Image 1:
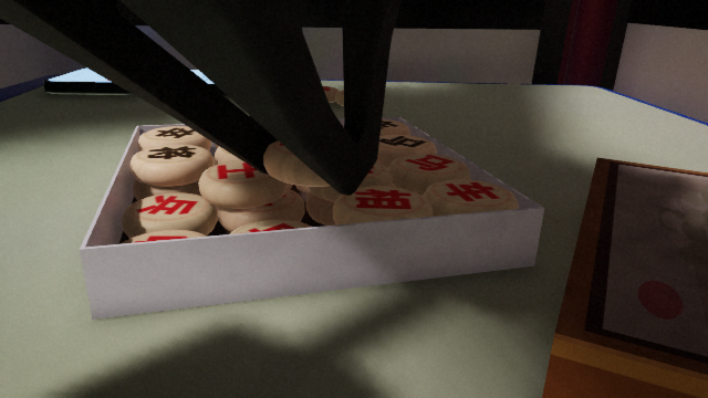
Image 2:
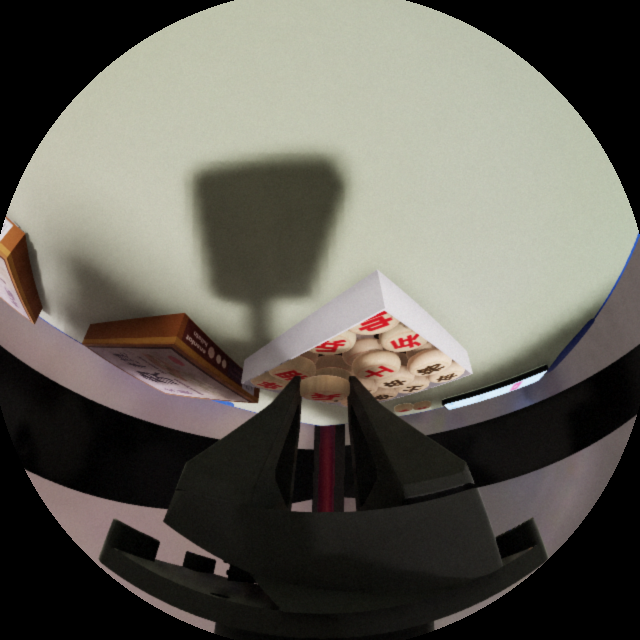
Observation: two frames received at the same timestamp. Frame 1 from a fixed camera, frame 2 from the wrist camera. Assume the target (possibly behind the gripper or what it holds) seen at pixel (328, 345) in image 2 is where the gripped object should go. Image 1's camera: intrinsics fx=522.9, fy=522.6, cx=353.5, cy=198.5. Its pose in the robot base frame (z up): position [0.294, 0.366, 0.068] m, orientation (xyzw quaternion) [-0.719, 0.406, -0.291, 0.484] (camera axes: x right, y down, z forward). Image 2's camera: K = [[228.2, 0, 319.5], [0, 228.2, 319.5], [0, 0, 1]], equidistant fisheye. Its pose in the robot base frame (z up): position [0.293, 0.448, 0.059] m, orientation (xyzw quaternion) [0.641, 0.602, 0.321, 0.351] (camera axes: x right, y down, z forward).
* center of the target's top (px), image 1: (274, 235)
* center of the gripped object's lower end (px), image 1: (314, 174)
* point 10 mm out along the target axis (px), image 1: (273, 199)
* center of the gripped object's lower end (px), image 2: (324, 381)
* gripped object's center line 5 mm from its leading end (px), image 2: (324, 391)
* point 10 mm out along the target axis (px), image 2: (328, 365)
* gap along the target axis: 13.3 mm
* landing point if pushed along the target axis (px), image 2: (324, 358)
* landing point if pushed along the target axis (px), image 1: (314, 219)

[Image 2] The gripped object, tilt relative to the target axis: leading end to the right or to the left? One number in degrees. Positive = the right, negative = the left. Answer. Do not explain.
0

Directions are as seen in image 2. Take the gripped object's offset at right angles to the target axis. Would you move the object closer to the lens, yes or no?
Yes

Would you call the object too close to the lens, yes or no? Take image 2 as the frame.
No

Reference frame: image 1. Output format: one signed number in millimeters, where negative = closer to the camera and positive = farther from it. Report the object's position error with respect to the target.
10.1

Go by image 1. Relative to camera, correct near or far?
Near
